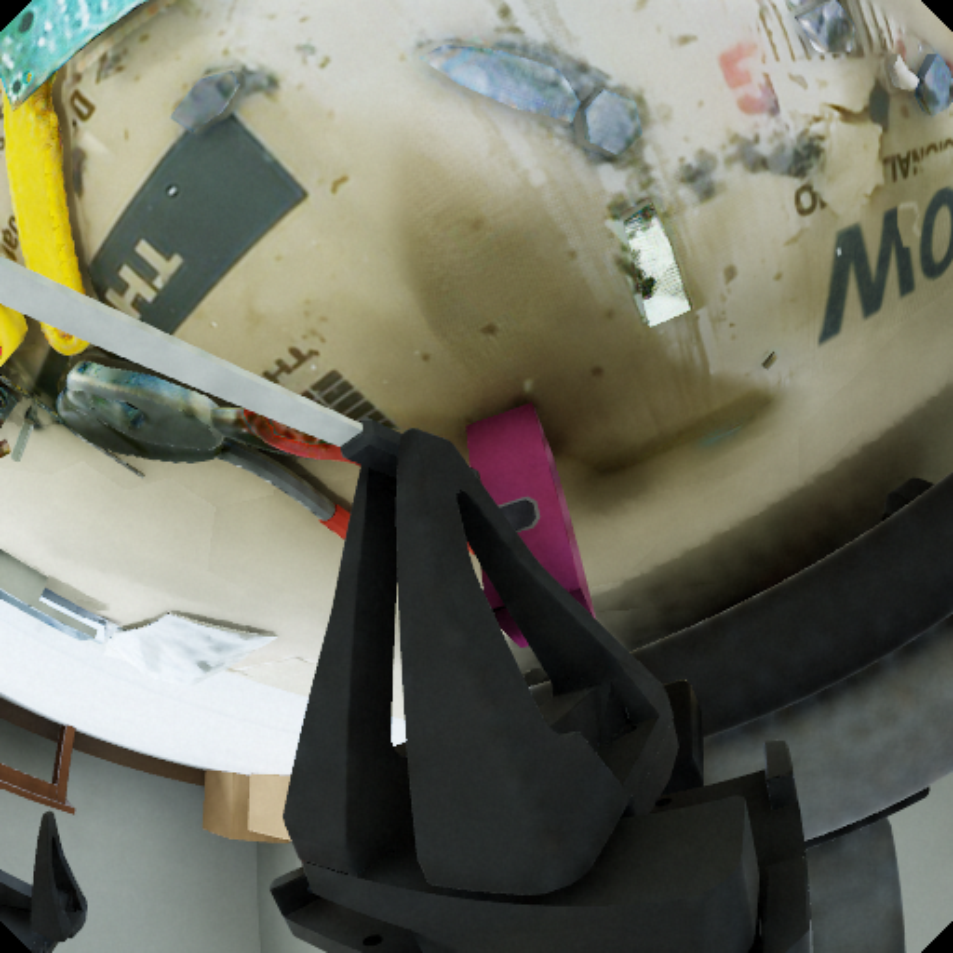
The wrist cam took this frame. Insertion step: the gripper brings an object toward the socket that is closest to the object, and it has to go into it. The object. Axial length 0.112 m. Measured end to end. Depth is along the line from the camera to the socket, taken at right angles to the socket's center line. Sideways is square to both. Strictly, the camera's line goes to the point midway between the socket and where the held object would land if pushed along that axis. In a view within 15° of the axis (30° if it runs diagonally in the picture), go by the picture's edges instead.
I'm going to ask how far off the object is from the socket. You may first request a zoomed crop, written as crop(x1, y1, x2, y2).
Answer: crop(400, 440, 590, 630)
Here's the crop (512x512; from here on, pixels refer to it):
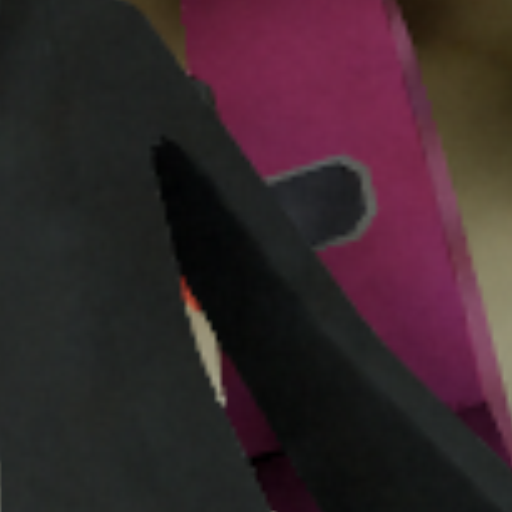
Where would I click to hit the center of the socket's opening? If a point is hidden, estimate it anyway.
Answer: (306, 208)
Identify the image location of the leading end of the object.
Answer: (184, 126)
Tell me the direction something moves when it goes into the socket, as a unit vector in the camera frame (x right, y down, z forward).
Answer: [0.37, 0.60, 0.71]
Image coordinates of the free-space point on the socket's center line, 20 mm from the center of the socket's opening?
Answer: (241, 95)
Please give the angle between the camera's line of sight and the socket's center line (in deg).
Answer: 38
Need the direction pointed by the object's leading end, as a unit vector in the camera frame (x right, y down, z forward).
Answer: [0.57, 0.26, 0.78]
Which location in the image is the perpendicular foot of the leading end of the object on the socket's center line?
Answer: (233, 80)
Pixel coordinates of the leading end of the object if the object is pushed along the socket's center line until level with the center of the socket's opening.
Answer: (264, 250)
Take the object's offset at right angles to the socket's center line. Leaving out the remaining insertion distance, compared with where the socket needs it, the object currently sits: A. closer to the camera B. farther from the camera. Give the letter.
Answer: A
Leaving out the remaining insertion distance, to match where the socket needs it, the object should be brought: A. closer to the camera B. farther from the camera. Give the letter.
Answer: B
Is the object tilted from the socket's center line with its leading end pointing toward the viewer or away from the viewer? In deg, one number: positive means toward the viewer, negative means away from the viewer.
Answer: -11
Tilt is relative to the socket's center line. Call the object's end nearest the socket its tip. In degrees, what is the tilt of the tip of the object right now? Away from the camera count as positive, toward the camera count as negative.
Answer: +11°
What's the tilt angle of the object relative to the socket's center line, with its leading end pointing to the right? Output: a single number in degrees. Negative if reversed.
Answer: +20
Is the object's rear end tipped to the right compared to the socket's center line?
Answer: no
